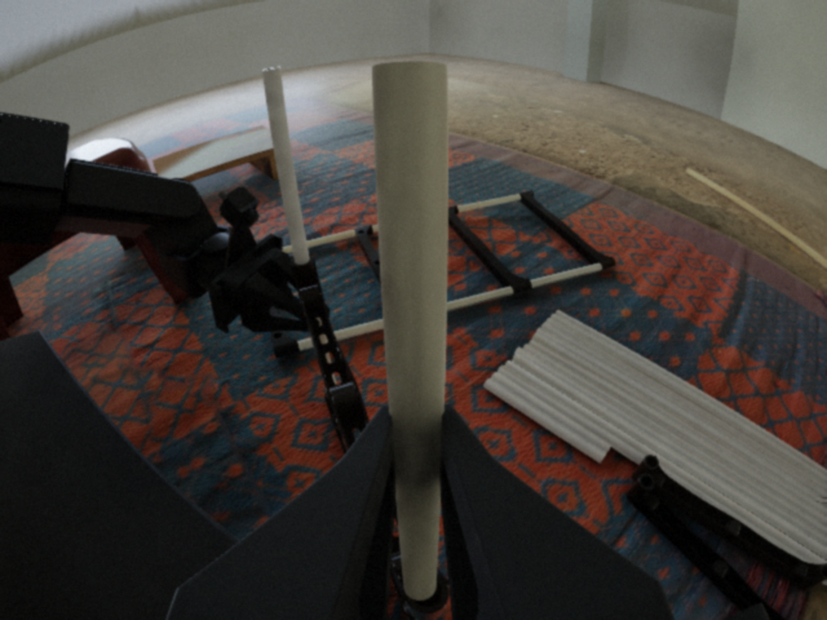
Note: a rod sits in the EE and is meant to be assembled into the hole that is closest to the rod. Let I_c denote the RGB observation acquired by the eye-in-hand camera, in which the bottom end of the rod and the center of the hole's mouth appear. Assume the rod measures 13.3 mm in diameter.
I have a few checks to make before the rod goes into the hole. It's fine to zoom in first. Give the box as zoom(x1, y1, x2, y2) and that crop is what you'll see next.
zoom(350, 490, 480, 620)
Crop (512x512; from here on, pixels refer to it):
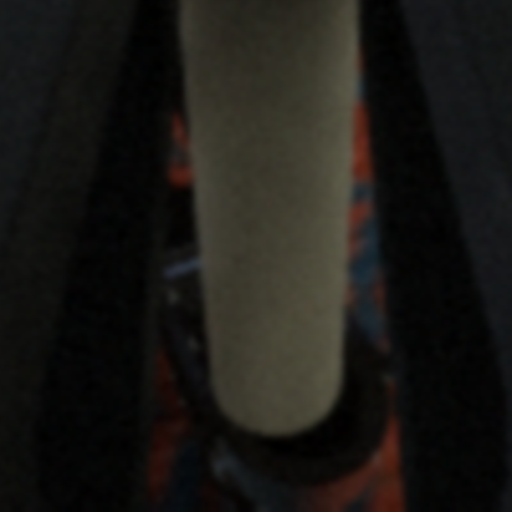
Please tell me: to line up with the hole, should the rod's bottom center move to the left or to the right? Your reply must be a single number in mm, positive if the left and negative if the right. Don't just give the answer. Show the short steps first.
Bottom at (276, 380), hole at (306, 407)
Gap along the axis ≈ 13.0 mm
Pushed straight in, it lands at (277, 403)
Its miss has a component of 28.6 px to the left
Scale that way ≈ 9.0 px/mm
Offset = 28.6 / 9.0 = 3.2 mm
Answer: -3.2
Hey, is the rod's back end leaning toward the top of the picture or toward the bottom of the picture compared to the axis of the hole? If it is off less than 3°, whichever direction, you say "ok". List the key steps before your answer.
Bottom at (276, 380)
50 mm back along its center line: (271, 139)
If it were straight, that would be at (270, 257)
The difference has a component of 122.8 px toward the top of the picture
At about 11.16 px/mm, that's 122.8 / 11.16 = 11.0 mm
Its back end leans asin(11.0 / 50) = 13° that way, so its bottom points toward the bottom of the picture
Answer: Up
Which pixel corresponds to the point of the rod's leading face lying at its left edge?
(212, 381)
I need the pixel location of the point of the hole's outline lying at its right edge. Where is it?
(367, 405)
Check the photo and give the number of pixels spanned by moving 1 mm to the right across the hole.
9.0
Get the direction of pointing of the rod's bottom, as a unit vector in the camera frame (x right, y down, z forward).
[0.02, 0.89, 0.45]
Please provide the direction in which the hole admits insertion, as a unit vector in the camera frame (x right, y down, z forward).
[0.02, 0.77, 0.64]
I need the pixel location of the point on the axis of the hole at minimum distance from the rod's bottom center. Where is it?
(306, 385)
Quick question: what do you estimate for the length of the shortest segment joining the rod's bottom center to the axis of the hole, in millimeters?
3.2
